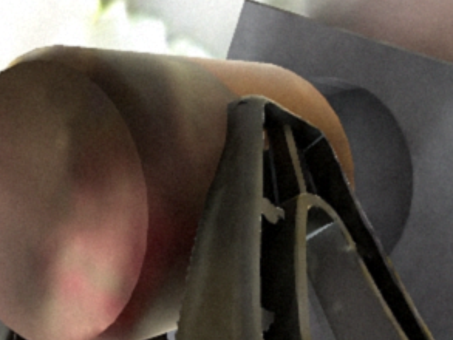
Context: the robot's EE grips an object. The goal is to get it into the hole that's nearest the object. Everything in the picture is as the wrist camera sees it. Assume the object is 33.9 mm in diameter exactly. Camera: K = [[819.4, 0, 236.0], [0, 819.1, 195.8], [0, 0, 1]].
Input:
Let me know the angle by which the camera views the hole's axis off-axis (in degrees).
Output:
32
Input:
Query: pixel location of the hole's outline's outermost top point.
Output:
(322, 76)
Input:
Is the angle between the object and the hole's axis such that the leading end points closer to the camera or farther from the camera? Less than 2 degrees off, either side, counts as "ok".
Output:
farther
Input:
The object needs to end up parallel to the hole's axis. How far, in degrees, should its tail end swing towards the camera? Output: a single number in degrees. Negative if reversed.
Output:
-3
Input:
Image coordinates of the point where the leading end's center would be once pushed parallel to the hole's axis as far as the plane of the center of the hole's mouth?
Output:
(310, 184)
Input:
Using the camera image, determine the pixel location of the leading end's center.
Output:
(249, 180)
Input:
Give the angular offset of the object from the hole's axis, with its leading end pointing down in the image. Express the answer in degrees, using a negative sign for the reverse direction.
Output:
-6
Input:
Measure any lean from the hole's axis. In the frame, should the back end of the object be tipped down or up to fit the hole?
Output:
up
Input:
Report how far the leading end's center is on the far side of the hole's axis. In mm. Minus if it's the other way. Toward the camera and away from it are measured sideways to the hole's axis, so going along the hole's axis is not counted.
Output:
0.6
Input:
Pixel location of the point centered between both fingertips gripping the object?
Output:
(173, 180)
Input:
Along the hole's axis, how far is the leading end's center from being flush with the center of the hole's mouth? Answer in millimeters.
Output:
16.5 mm
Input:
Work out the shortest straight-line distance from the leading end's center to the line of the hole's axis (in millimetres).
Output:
0.6
